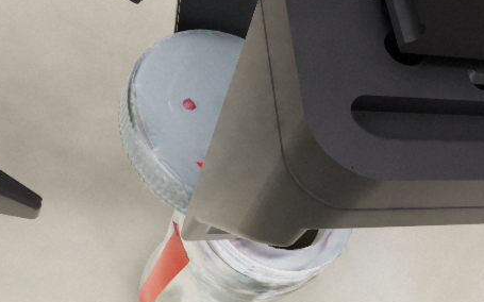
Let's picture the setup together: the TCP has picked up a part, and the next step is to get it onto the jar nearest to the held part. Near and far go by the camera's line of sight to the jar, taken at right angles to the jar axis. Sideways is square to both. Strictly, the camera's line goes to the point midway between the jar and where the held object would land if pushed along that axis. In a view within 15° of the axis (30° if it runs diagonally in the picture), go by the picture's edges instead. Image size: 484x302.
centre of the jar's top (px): (284,192)
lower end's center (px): (220,134)
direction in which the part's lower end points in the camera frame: [-0.47, 0.41, 0.78]
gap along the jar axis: 5 mm
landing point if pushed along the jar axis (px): (215,143)
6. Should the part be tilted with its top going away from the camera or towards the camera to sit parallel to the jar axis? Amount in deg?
towards, 5°
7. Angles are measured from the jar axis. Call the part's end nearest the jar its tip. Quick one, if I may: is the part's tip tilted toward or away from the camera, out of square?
Toward
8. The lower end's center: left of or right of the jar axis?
left
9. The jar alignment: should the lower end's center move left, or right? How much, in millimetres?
right, 23 mm
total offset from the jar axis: 23 mm
